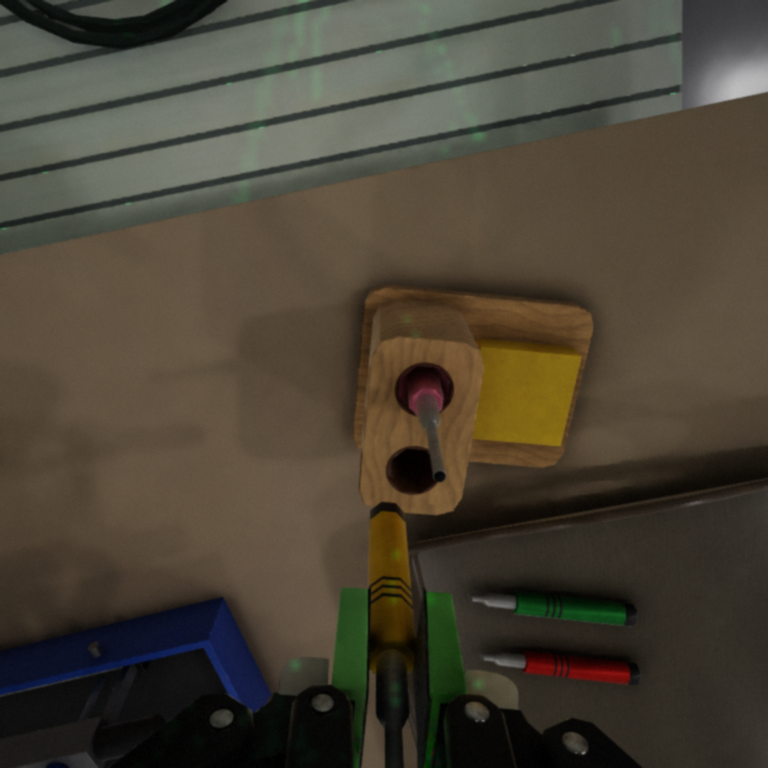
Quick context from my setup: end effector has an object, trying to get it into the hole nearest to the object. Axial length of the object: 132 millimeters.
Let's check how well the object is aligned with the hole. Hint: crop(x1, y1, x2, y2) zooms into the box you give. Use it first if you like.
crop(250, 390, 460, 600)
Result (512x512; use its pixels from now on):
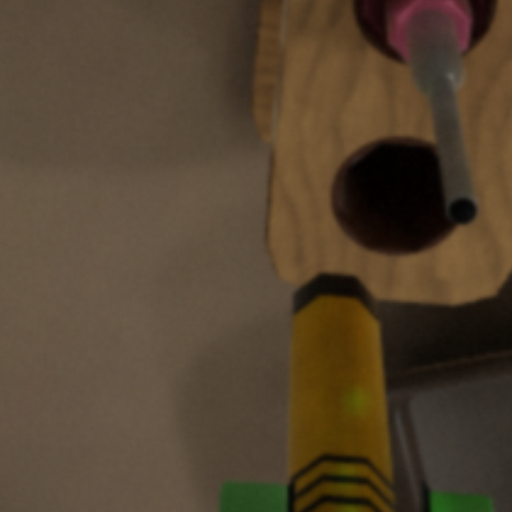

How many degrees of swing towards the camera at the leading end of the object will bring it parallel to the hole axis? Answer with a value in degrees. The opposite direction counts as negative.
4.8

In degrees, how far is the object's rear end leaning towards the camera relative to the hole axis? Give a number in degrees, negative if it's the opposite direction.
4.8

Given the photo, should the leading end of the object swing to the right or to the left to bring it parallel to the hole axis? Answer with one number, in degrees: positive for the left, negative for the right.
-0.7

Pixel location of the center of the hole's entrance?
(399, 197)

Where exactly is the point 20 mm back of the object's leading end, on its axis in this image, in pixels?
(335, 378)

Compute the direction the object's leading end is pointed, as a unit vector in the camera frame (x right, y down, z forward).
[-0.01, -0.29, 0.96]

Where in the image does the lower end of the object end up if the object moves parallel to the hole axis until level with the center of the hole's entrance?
(332, 199)

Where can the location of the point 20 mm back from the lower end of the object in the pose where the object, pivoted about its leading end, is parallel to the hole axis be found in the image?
(334, 388)

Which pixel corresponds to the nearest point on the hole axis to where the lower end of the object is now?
(409, 305)
